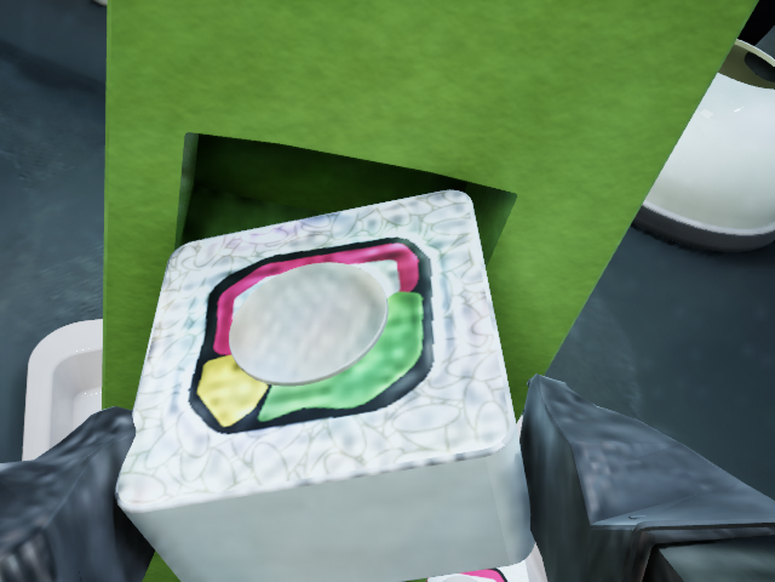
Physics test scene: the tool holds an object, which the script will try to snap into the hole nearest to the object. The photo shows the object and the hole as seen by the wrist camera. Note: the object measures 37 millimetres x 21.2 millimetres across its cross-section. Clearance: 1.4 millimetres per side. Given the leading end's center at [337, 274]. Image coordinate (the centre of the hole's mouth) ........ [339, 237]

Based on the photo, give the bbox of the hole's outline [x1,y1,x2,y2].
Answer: [171, 125, 520, 325]

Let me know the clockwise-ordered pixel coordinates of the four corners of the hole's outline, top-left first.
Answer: [185, 125], [520, 189], [460, 325], [171, 281]

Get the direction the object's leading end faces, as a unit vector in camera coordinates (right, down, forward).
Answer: [-0.04, -0.68, 0.73]

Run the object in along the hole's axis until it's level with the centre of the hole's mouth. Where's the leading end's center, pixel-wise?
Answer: [337, 264]

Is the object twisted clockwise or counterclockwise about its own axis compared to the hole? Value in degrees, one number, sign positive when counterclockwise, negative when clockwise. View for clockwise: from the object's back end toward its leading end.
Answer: 26

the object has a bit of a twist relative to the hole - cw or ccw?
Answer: ccw

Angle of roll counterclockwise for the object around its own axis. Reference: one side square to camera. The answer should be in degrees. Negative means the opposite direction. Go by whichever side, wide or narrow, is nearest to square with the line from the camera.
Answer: 15

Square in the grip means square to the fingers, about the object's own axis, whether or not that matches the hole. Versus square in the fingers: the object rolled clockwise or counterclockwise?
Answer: Counterclockwise

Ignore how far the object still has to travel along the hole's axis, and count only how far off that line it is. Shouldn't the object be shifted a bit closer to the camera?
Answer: Yes

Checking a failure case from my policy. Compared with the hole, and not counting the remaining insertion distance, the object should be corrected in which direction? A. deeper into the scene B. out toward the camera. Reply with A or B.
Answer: B

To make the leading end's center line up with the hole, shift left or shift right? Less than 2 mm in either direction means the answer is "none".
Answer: none
